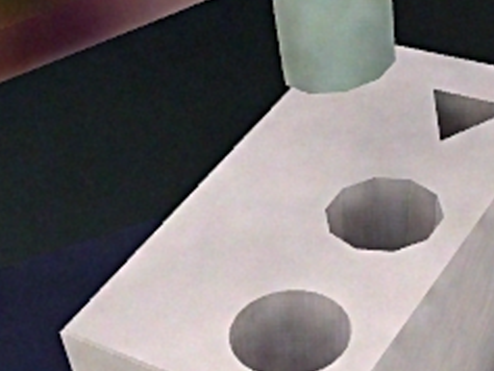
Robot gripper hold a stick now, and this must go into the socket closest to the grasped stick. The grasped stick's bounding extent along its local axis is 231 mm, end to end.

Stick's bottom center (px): (338, 64)
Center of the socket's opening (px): (383, 213)
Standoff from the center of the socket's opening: 21.4 mm
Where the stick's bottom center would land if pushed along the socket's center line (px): (340, 217)
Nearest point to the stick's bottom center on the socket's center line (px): (387, 59)

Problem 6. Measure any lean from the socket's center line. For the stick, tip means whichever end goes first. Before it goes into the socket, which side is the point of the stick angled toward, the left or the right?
It's angled toward the right.

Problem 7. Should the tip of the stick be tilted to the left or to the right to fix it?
The tip should be tilted to the left.

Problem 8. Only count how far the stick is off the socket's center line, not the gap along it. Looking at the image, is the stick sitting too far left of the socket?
Yes

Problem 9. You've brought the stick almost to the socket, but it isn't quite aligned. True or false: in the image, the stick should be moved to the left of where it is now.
False

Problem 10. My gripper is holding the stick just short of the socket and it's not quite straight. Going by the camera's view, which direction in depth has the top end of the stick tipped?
Away from the camera

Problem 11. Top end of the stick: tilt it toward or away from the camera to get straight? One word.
toward
